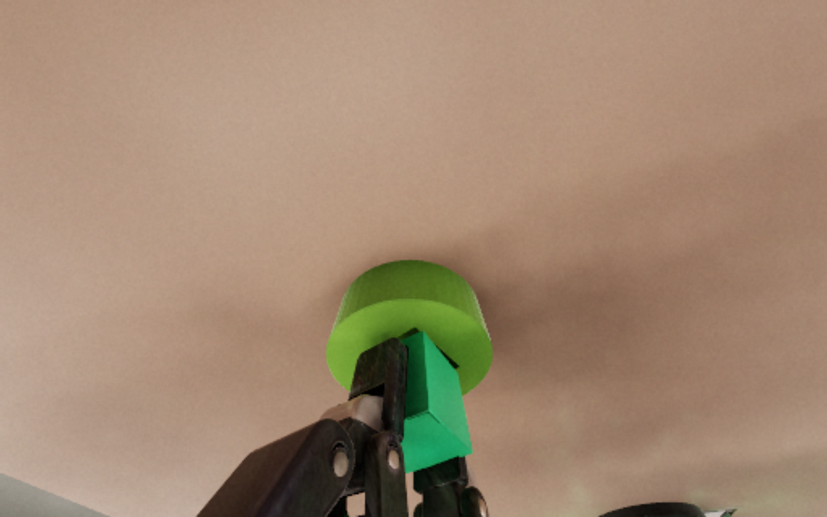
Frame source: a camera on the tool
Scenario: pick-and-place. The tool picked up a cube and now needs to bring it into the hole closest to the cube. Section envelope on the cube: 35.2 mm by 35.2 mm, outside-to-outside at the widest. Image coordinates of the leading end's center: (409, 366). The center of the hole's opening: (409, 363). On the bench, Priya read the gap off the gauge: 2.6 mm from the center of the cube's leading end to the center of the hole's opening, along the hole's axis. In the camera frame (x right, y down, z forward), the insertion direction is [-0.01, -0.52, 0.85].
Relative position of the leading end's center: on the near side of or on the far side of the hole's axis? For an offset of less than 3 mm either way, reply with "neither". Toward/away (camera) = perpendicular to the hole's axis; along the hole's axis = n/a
neither

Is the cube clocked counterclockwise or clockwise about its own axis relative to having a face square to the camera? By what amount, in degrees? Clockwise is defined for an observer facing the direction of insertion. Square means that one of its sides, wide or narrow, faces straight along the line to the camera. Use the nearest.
counterclockwise, 31°

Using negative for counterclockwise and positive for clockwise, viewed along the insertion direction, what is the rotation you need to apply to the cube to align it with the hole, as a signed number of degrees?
-8°

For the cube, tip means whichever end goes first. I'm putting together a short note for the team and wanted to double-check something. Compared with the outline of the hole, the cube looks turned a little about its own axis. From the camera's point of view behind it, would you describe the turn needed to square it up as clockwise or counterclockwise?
Counterclockwise

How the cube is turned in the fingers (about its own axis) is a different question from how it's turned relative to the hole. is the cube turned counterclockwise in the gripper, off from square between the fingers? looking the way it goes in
no

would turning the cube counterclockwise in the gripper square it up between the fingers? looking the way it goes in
yes
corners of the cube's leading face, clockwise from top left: (358, 358), (423, 329), (458, 373), (398, 396)
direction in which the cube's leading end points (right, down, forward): [-0.03, -0.51, 0.86]
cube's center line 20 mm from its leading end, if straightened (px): (409, 407)
